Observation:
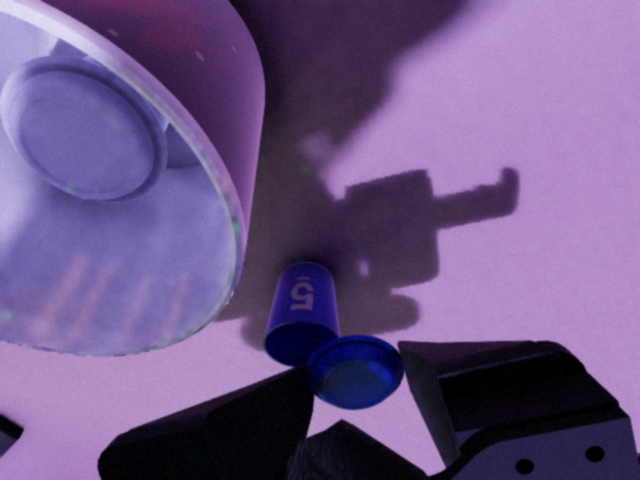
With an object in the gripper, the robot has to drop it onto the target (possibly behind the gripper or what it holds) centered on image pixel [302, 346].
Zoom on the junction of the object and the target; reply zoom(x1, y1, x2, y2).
zoom(180, 200, 460, 480)
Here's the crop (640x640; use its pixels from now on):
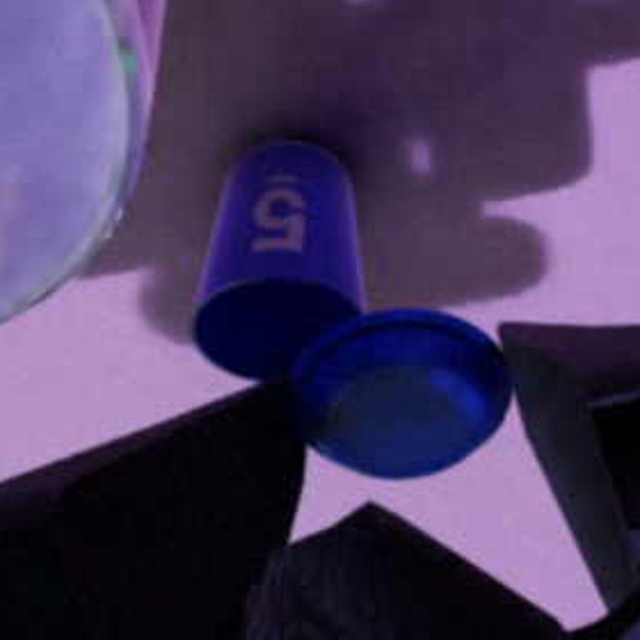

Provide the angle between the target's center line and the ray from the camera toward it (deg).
55

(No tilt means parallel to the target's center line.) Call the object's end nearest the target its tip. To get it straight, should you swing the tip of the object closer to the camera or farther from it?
closer

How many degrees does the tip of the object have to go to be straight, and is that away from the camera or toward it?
11°, toward the camera

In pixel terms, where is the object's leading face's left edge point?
x=286, y=391

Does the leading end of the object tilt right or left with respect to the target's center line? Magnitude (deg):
3° left

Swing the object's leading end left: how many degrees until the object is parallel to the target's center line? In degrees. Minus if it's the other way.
-3

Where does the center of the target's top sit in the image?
x=279, y=334

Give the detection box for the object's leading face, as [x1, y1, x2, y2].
[287, 304, 510, 464]

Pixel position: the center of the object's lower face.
x=398, y=389

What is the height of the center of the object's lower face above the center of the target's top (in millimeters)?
6

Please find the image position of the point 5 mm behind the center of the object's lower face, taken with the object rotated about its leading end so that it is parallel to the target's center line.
x=400, y=415

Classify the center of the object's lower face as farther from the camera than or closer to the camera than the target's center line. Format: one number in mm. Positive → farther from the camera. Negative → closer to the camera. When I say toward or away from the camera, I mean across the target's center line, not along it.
6

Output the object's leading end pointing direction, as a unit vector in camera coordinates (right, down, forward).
[-0.03, -0.49, 0.87]

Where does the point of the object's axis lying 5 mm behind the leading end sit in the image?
x=401, y=412

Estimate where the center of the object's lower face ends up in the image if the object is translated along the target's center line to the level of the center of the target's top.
x=397, y=358
